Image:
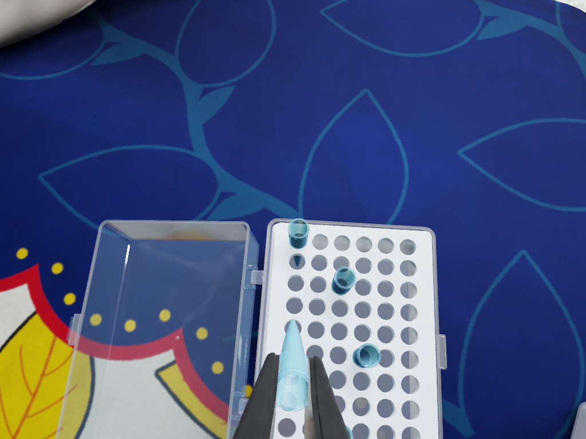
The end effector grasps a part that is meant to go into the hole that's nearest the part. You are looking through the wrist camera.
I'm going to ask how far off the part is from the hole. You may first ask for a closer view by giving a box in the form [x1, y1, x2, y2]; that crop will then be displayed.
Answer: [250, 260, 350, 360]
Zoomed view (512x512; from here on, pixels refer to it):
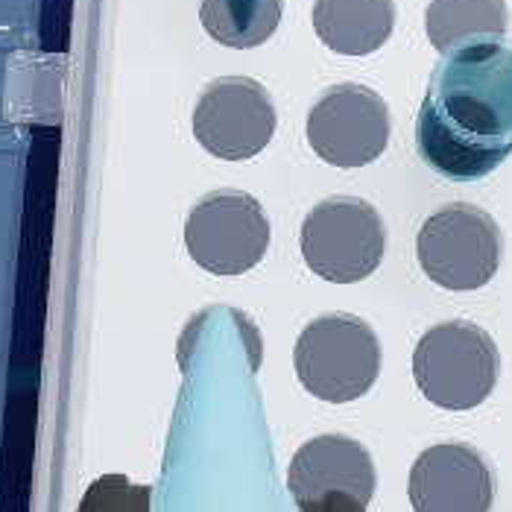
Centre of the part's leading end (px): [218, 311]
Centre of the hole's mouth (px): [218, 350]
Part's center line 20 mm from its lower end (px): [218, 379]
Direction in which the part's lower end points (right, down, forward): [0.00, 0.00, 1.00]

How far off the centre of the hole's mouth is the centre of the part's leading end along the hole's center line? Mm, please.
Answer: Unclear when looking along the axis: about 15 to 37 mm. A look from the side would settle it.
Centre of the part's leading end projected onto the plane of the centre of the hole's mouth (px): [220, 349]

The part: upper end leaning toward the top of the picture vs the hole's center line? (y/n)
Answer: No

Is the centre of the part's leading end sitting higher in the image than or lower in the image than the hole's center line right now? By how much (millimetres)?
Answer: 0.0 mm
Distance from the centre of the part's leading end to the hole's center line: 0.2 mm
